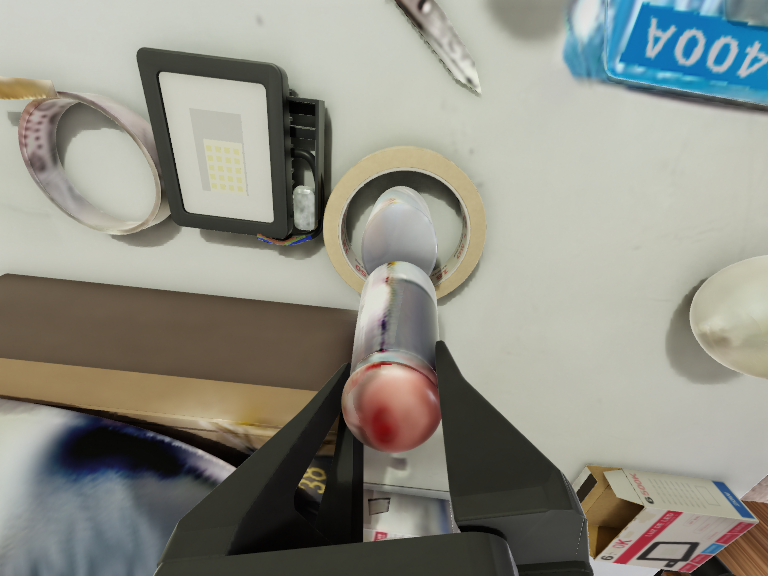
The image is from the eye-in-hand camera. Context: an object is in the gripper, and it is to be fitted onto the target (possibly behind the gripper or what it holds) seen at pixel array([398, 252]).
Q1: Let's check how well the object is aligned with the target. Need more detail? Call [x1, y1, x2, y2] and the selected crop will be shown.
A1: [210, 150, 580, 520]
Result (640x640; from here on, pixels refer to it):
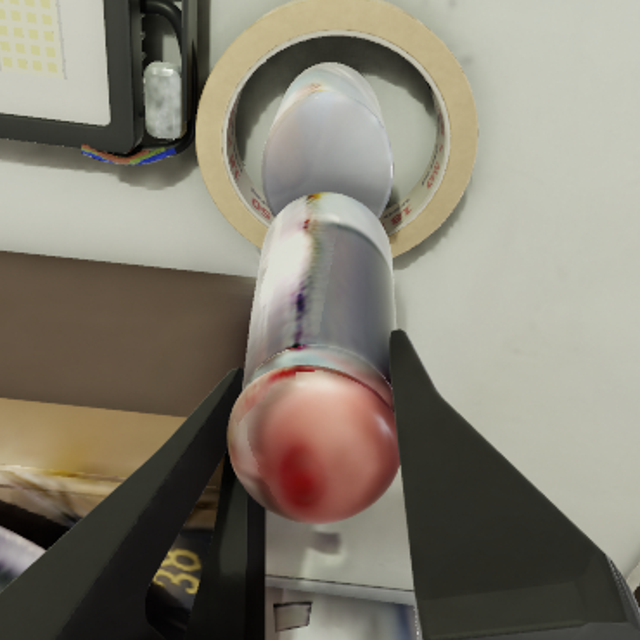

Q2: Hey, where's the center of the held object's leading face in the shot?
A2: [326, 264]

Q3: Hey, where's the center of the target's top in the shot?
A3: [326, 177]

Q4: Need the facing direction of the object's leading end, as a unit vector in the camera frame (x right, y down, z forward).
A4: [0.06, -0.54, 0.84]

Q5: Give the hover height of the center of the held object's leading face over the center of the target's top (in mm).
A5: 6 mm

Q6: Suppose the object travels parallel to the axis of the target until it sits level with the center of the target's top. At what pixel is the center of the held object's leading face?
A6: [326, 254]

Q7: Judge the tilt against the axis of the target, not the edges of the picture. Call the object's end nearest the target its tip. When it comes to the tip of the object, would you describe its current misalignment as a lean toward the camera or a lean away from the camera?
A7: Toward

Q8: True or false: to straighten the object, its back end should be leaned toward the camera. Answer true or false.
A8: true

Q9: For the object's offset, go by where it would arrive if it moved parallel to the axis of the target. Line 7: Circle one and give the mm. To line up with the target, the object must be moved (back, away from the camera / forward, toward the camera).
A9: Forward, toward the camera, 26 mm

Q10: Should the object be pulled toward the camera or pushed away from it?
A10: pulled
